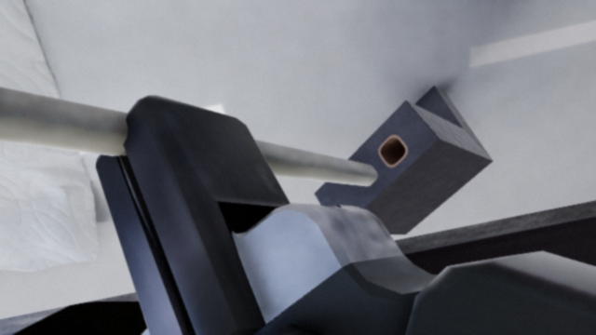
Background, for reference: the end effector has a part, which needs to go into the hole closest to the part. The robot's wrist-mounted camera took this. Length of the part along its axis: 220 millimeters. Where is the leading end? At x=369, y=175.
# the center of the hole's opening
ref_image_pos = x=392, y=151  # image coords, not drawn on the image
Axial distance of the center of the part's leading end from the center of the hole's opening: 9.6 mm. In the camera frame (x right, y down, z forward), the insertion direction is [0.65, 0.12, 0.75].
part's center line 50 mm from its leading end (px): x=260, y=157
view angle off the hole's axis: 30°
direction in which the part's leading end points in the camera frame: [0.57, 0.09, 0.81]
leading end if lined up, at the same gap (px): x=376, y=146
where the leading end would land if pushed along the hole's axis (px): x=385, y=178
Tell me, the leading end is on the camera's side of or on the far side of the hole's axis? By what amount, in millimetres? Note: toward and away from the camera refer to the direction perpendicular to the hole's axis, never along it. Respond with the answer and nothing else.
0.0 mm
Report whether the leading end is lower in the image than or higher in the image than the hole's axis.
lower
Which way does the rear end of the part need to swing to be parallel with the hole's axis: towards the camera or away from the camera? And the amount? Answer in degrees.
away, 6°
